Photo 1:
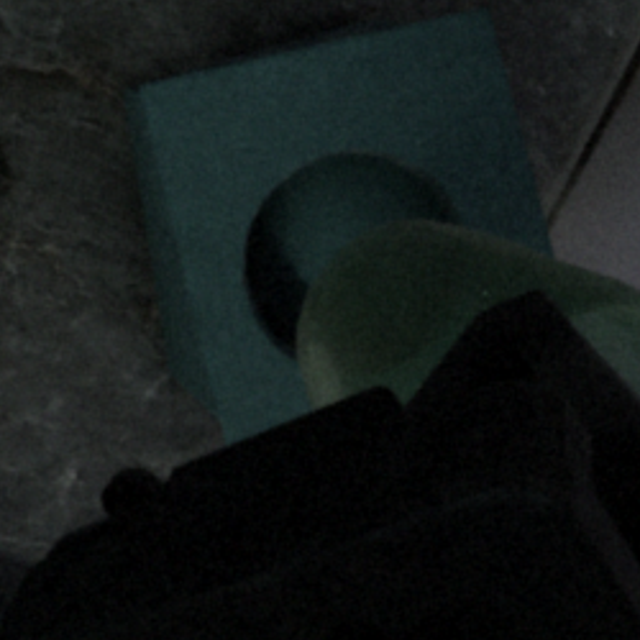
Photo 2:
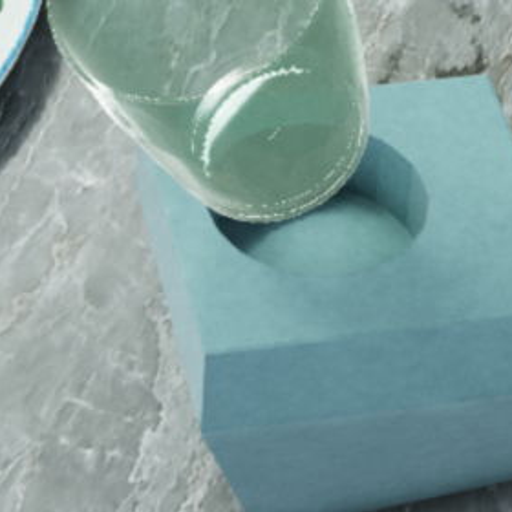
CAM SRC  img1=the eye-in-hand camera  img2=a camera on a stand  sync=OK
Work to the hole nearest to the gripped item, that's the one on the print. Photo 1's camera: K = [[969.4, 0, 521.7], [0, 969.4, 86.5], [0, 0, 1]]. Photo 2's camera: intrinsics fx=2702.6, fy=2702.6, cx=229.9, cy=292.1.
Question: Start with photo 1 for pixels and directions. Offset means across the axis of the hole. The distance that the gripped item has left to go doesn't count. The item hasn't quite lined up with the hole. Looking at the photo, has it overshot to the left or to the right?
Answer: It has overshot to the right.
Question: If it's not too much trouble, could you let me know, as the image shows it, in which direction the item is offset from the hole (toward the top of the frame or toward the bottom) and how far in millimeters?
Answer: Toward the bottom of the frame, 14 mm
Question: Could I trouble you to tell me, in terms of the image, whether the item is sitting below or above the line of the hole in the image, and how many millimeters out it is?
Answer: Below, 14 mm
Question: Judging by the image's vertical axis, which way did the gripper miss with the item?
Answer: Down
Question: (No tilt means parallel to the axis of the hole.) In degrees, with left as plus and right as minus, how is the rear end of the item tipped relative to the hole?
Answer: -19°
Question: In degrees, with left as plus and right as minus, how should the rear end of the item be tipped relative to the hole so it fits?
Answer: +19°
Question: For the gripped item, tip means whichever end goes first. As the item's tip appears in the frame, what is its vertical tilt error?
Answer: Tip tilted up
